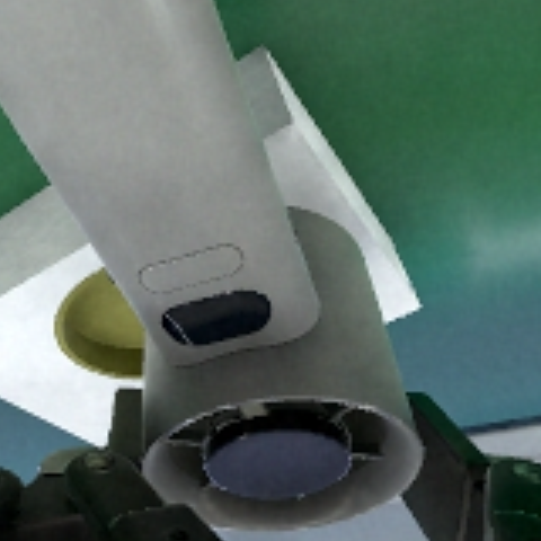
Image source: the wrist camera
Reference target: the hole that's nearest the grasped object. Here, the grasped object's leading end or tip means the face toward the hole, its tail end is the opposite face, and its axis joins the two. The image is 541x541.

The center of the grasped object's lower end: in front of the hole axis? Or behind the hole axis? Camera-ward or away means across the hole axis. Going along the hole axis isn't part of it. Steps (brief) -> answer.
Leading end at (254, 284), hole at (161, 322)
Gap along the axis ≈ 8.9 mm
Pushed straight in, it lands at (246, 257)
Its miss has a component of 43.5 px toward the viewer
Scale that way ≈ 2.2 px/mm
Offset = 43.5 / 2.2 = 19.8 mm
Answer: in front

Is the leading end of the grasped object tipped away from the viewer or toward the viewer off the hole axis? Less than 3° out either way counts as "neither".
away

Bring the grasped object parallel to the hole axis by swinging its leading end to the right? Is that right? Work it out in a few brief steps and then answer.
Leading end at (254, 284)
50 mm back along its center line: (276, 457)
If it were straight, that would be at (305, 463)
The difference has a component of 28.3 px to the left
At about 4.76 px/mm, that's 28.3 / 4.76 = 5.9 mm
Its tail end leans asin(5.9 / 50) = 7° that way, so its leading end points to the right
Answer: no

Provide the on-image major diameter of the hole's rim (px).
200 px

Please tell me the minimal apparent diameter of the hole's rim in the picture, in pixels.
117 px

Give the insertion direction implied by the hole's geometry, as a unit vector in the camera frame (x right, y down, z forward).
[-0.12, -0.79, 0.60]

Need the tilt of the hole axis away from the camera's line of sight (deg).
54°

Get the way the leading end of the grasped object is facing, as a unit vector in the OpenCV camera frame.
[0.02, -0.76, 0.65]

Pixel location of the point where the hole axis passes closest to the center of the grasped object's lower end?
(166, 347)
